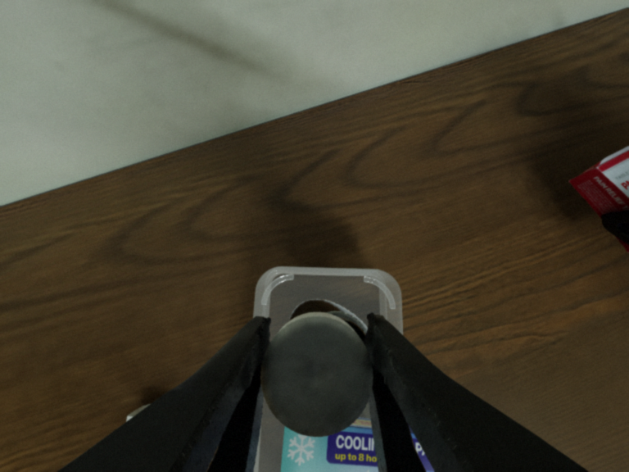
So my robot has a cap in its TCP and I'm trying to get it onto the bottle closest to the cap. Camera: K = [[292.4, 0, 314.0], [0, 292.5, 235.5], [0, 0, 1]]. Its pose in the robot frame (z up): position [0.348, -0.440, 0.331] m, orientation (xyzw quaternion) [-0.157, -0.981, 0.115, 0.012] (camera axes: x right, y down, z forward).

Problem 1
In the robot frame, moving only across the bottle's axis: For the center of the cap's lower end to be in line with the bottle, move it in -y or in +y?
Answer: +y
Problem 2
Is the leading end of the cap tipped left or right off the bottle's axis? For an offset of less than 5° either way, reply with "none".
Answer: none
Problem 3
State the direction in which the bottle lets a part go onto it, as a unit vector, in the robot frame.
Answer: [0.00, 0.00, -1.00]
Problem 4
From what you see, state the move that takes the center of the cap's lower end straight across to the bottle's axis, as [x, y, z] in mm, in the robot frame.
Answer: [-7.4, 2.7, 0.0]
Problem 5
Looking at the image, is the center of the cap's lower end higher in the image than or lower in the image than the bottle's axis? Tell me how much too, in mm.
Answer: 0 mm
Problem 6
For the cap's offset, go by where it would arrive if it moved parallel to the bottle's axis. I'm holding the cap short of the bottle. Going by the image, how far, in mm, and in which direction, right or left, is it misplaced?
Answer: 8 mm, left
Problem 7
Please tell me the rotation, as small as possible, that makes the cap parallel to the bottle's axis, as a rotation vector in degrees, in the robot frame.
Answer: [2, -1, 0]
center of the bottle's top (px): (338, 352)
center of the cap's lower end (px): (317, 362)
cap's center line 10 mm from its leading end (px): (316, 370)
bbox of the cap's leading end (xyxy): [268, 311, 365, 415]
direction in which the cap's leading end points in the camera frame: [0.01, 0.19, 0.98]
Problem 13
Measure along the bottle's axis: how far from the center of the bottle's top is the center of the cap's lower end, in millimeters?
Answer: Hard to tell from nearly end-on: probably 11 to 24 mm. A side view would help.
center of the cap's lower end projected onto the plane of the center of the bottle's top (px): (317, 351)
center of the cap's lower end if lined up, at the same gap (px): (342, 363)
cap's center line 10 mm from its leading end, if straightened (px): (316, 368)
